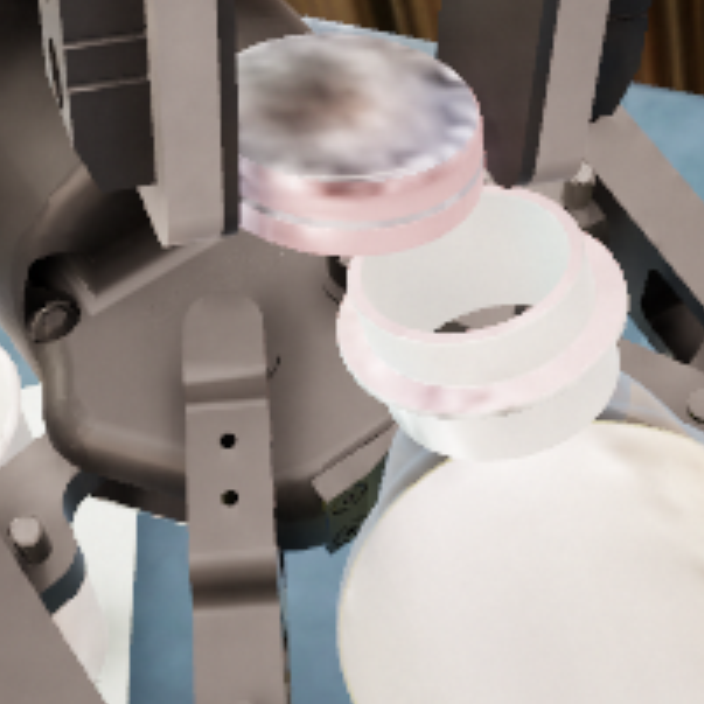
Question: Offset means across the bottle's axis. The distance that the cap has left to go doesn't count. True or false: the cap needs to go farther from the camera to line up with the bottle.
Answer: False
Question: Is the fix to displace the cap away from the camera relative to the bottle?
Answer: No
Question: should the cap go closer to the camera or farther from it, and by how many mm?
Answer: closer to the camera, 3.6 mm
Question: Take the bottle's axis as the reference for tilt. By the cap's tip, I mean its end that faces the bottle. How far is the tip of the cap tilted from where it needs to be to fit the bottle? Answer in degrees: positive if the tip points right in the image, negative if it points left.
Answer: -15.9°
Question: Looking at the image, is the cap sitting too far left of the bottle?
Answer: Yes
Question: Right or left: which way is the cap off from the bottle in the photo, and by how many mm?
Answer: Left, 9.8 mm
